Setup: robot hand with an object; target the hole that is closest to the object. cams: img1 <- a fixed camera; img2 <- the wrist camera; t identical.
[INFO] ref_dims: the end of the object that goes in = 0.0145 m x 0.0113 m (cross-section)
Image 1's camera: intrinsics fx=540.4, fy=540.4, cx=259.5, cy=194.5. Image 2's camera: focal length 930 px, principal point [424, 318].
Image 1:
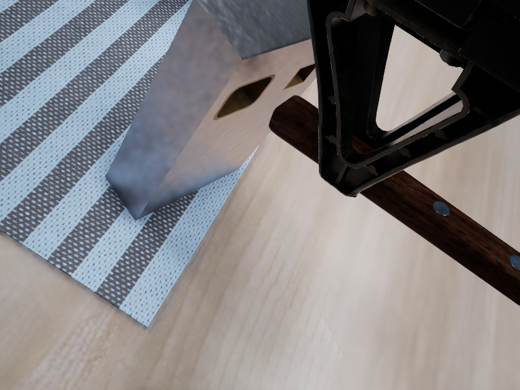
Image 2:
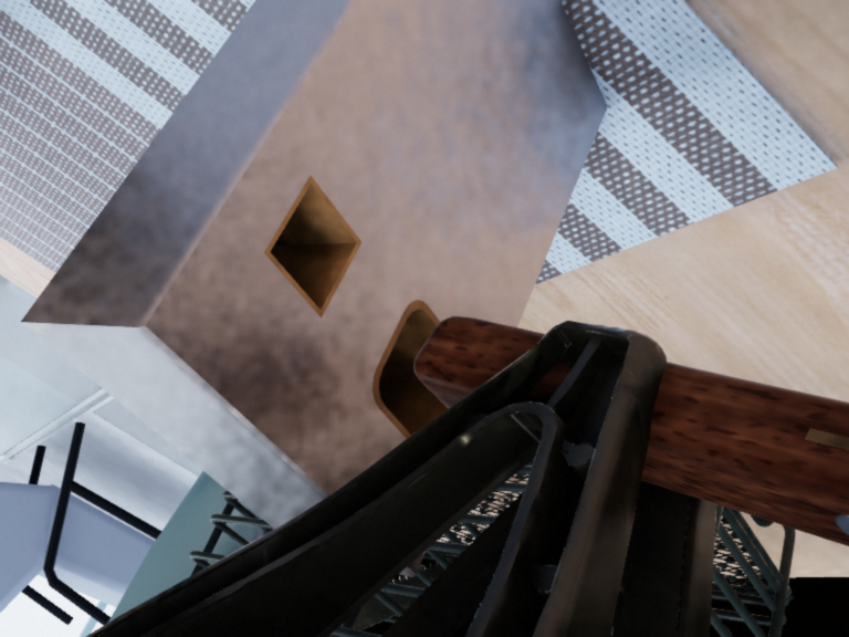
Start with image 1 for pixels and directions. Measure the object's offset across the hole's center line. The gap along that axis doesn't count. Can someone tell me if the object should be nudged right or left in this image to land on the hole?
It should be nudged left.
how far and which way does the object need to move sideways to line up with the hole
7.2 mm left
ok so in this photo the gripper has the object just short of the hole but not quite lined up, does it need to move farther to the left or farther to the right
farther to the left
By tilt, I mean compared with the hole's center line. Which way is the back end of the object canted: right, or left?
It's canted right.
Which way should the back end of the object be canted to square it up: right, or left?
It should be canted left.
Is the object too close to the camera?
No.
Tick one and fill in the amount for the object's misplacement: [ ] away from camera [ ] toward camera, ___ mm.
Away from camera, 4.5 mm
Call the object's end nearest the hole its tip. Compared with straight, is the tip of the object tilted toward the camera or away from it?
The tip is tilted 4° away from the camera.
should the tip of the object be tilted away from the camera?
no
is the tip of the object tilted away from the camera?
yes
